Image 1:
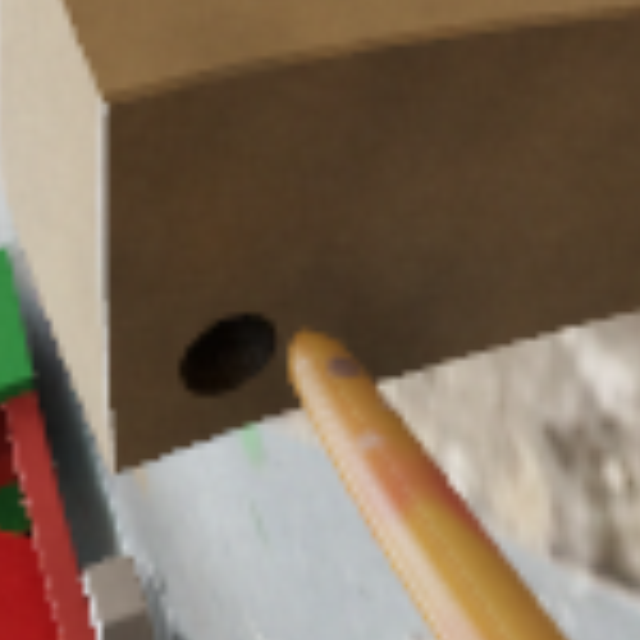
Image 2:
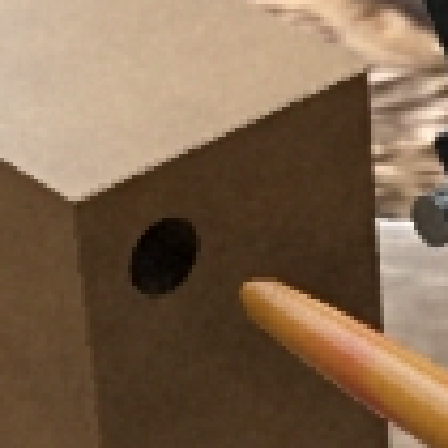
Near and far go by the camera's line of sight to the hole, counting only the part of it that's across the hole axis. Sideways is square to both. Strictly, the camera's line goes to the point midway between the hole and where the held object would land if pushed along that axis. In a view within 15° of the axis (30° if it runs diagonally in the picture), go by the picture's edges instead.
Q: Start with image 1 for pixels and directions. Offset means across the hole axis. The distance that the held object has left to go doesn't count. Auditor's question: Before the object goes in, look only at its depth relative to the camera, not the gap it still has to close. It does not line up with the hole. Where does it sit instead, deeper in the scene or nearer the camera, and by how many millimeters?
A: Nearer the camera, 3.7 mm
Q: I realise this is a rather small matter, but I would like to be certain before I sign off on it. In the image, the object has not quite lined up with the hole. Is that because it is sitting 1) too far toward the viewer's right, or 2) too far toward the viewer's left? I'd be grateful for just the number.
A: 1
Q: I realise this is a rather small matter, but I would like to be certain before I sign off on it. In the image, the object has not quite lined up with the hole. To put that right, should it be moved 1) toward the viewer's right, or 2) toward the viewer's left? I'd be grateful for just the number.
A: 2
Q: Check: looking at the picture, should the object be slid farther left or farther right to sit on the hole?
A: Farther left
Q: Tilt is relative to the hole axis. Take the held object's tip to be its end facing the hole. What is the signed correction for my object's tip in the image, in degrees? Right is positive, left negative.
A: 2.9°
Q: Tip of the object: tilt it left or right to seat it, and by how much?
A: Right by 2.9°
